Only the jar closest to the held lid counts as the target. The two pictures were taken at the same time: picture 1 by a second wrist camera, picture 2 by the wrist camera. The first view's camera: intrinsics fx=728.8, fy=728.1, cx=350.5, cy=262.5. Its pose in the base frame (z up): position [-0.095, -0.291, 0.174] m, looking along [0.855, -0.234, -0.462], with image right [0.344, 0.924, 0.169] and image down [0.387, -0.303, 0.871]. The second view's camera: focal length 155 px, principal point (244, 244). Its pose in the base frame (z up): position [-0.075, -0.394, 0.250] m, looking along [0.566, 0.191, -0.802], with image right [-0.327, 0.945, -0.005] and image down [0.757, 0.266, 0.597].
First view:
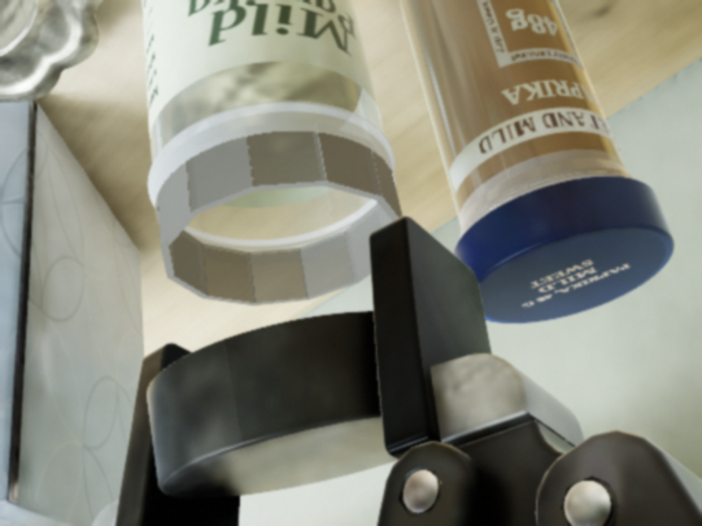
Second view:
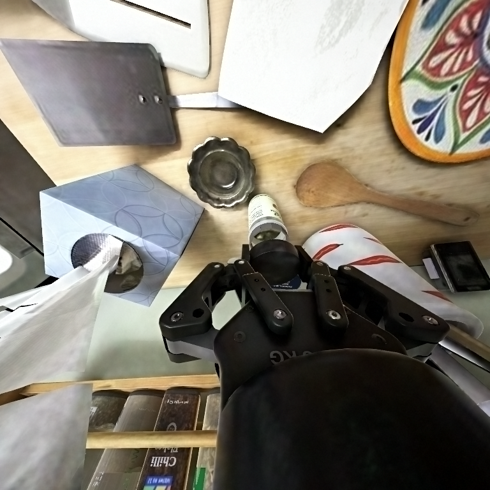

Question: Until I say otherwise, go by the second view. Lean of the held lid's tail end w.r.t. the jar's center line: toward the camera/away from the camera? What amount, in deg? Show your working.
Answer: Leading end at (271, 258)
10 mm back along its center line: (273, 265)
If it were straight, that would be at (273, 265)
The difference has a component of 0.6 px away from the camera
At about 0.74 px/mm, that's 0.6 / 0.74 = 0.8 mm
Its tail end leans asin(0.8 / 10) = 5° that way, so its leading end points toward the camera
So: away, 5°
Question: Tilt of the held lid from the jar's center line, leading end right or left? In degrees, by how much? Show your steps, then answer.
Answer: Leading end at (271, 258)
10 mm back along its center line: (273, 265)
If it were straight, that would be at (273, 265)
The difference has a component of 0.2 px left
At about 1.04 px/mm, that's 0.2 / 1.04 = 0.2 mm
Its tail end leans asin(0.2 / 10) = 1° that way, so its leading end points right
So: right, 1°
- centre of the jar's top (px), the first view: (285, 251)
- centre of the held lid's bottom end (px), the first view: (300, 370)
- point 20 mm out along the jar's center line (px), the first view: (299, 351)
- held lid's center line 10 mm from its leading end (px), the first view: (312, 427)
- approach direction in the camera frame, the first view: [-0.17, -0.87, 0.46]
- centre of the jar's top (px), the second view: (269, 244)
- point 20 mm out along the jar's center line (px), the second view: (271, 256)
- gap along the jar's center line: 23.5 mm
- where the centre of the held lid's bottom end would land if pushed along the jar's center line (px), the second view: (269, 244)
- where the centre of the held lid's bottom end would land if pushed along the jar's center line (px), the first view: (283, 252)
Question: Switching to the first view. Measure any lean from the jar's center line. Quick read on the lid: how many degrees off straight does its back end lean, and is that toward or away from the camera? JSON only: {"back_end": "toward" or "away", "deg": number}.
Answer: {"back_end": "away", "deg": 3}
